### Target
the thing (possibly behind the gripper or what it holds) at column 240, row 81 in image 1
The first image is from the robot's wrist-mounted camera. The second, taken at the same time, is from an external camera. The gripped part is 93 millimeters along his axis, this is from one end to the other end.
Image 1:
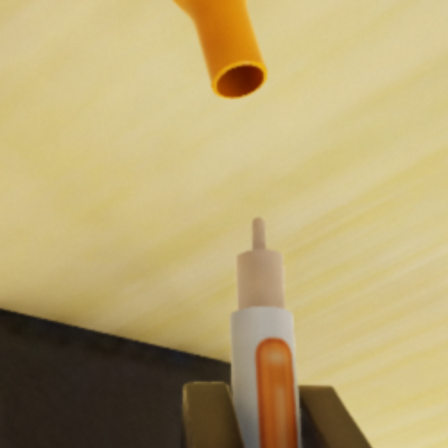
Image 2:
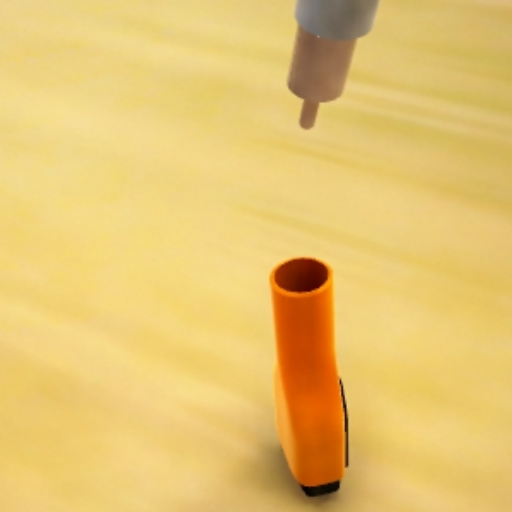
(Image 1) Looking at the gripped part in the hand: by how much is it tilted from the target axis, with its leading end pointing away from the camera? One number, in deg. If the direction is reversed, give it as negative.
-7
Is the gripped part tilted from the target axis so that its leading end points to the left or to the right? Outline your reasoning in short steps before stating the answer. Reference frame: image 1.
Leading end at (258, 217)
30 mm back along its center line: (263, 388)
If it were straight, that would be at (302, 376)
The difference has a component of 41.0 px to the left
At about 6.44 px/mm, that's 41.0 / 6.44 = 6.4 mm
Its rear end leans asin(6.4 / 30) = 12° that way, so its leading end points to the right
Answer: Right
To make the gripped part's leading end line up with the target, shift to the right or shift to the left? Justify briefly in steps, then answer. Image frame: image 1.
Leading end at (258, 217), target at (240, 81)
Gap along the axis ≈ 29.0 mm
Pushed straight in, it lands at (221, 87)
Its miss has a component of 19.1 px to the left
Scale that way ≈ 5.59 px/mm
Offset = 19.1 / 5.59 = 3.4 mm
Answer: Right
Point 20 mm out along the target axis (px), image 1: (265, 169)
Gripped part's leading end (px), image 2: (305, 128)
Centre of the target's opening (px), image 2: (301, 275)
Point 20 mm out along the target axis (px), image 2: (295, 171)
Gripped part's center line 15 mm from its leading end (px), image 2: (326, 34)
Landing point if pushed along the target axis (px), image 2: (312, 286)
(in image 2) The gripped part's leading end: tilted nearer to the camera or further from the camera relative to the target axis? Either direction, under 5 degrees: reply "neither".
Further
